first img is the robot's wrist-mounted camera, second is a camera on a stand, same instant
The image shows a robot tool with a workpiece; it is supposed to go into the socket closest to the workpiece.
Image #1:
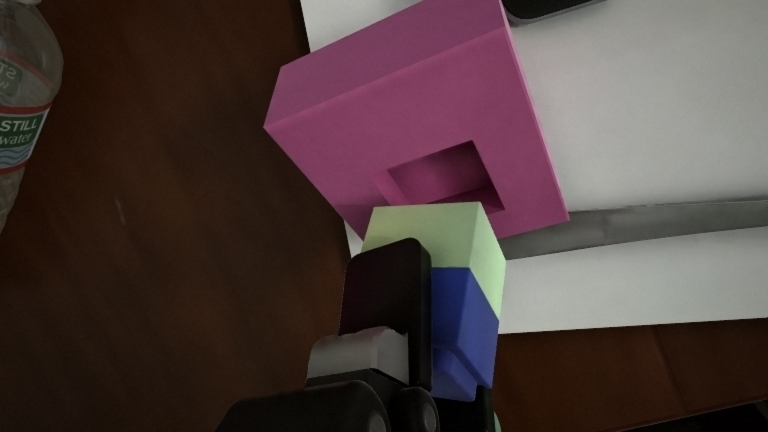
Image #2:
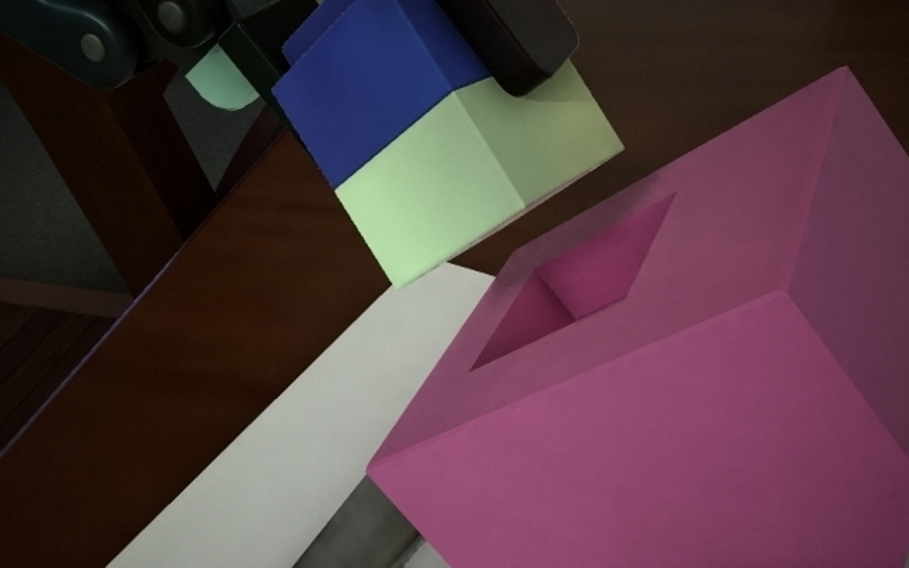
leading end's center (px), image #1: x=441, y=234
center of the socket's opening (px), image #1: x=439, y=193
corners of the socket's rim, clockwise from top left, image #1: x=368, y=175, x=472, y=139, x=505, y=209, x=412, y=235
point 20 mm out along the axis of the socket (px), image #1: x=442, y=244
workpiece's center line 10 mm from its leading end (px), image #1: x=436, y=263
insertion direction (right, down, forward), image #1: [0.03, -0.77, 0.64]
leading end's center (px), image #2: x=511, y=220
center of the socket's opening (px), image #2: x=574, y=280
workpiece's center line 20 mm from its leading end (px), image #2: x=447, y=116
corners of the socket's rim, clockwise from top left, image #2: x=535, y=267, x=677, y=190, x=625, y=298, x=468, y=372
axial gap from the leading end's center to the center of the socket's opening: 14.1 mm
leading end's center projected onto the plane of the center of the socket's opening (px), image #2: x=563, y=284
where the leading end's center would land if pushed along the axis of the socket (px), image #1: x=439, y=199
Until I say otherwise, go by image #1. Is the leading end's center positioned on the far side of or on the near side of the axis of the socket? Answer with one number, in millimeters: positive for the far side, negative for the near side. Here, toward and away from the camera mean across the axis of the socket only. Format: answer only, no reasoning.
3.0
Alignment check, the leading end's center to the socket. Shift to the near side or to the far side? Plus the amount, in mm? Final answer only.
near side, 3.0 mm
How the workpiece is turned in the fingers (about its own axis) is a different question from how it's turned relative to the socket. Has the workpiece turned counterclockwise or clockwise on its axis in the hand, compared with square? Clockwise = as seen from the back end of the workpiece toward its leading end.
clockwise
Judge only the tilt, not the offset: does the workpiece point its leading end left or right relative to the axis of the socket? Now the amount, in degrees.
right, 12.5 degrees
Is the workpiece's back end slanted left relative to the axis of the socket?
yes
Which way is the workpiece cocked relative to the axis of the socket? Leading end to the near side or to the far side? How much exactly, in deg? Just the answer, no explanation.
near side, 6.5 degrees
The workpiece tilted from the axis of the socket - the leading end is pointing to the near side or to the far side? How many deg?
near side, 6.5 degrees
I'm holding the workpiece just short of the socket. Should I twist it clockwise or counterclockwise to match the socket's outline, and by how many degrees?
Counterclockwise, 3.9 degrees.
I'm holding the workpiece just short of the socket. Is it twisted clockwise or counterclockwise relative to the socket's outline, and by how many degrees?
Clockwise, 3.9 degrees.
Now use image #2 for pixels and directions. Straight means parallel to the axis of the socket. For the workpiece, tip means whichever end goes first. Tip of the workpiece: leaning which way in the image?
Left
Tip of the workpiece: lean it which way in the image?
Right
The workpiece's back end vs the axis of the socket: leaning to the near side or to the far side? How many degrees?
far side, 12.5 degrees
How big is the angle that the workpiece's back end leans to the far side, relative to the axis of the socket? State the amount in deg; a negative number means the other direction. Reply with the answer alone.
12.5
